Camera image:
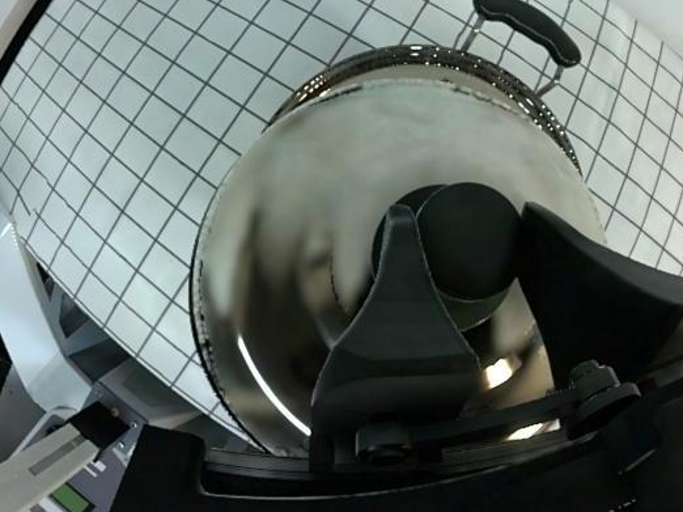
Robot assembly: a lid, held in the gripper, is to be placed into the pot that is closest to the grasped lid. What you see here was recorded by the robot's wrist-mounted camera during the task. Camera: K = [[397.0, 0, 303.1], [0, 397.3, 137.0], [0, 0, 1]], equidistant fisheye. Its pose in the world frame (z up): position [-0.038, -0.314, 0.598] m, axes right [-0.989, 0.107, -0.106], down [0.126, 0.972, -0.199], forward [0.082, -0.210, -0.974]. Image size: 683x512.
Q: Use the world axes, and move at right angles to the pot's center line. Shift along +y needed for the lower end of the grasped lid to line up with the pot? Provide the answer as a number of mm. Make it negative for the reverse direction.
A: -22
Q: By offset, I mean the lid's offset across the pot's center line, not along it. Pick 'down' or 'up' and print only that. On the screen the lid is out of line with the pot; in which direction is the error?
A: down
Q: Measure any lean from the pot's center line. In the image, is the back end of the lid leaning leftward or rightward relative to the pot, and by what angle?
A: Rightward, 4°
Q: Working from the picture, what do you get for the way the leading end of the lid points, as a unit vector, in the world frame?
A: [0.10, 0.27, -0.96]
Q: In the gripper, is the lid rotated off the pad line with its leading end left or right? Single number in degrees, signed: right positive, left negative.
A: -1
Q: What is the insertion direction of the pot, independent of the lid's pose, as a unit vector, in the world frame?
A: [0.00, 0.00, -1.00]
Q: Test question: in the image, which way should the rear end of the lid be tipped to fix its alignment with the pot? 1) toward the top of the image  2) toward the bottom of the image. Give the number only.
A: 2
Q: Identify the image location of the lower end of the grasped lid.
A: (416, 278)
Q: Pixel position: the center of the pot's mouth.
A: (426, 225)
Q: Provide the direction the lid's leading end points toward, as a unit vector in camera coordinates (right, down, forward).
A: [0.04, 0.47, 0.88]
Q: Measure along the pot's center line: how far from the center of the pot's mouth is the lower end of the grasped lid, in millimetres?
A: Can't tell exactly from nearly end-on: roughly 30 to 54 mm. A side view would help.
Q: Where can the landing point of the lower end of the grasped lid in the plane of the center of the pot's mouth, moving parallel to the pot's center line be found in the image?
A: (403, 267)
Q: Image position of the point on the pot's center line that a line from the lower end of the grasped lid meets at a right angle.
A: (443, 227)
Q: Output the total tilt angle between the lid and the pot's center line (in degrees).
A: 17°
